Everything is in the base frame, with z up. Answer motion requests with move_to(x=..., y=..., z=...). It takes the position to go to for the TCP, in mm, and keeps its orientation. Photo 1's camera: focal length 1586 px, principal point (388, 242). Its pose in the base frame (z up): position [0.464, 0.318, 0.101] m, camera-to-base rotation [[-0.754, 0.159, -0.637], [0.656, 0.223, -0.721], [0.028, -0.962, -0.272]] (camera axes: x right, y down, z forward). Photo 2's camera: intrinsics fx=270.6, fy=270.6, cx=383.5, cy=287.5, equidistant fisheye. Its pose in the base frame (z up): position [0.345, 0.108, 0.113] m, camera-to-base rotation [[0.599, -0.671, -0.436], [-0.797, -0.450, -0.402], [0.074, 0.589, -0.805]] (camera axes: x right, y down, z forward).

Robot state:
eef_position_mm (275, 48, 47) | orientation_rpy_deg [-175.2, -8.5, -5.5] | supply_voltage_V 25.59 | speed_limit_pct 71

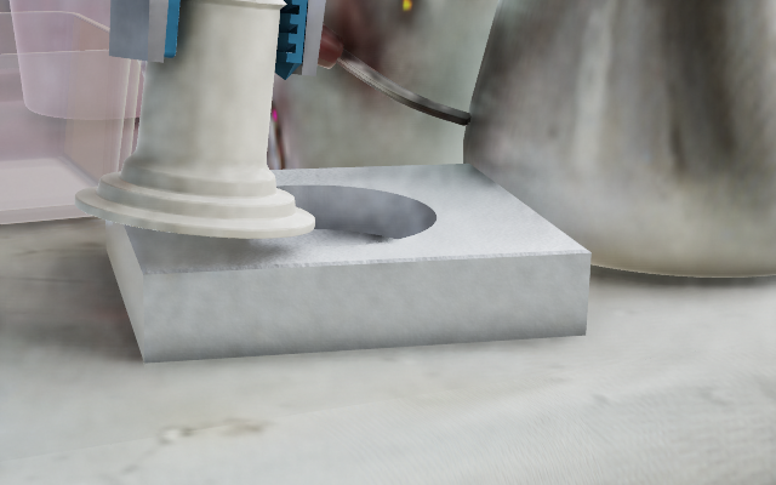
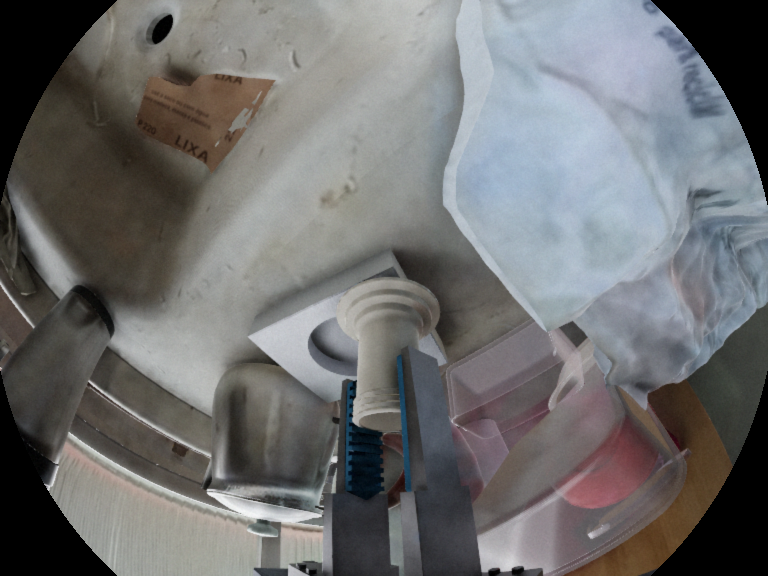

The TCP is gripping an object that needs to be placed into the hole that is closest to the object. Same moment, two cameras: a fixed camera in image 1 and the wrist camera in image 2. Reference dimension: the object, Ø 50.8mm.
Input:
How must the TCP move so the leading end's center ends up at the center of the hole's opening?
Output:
move_to(x=239, y=45, z=41)
